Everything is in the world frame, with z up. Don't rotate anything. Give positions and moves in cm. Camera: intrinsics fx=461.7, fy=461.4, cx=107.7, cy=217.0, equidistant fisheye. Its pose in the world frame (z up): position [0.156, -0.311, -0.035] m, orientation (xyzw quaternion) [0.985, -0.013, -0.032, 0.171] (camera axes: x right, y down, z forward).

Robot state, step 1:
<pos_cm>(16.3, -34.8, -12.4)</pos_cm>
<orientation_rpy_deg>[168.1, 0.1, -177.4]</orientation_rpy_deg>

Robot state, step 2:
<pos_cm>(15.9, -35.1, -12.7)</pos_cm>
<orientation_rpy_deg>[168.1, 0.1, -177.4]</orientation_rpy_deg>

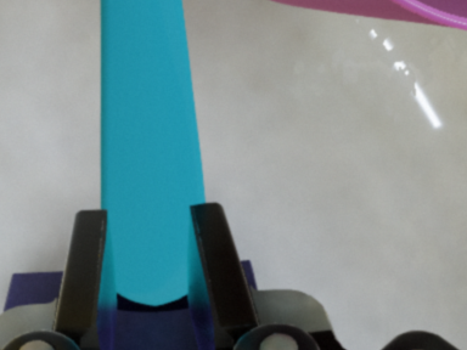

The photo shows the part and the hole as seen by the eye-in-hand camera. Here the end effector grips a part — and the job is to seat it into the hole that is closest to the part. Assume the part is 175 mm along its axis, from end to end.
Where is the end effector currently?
(15.9, -35.1, -12.7)
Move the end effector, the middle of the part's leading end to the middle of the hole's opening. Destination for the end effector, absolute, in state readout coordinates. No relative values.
(16.0, -35.2, -13.0)
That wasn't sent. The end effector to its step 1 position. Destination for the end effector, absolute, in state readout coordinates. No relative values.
(16.3, -34.8, -12.4)
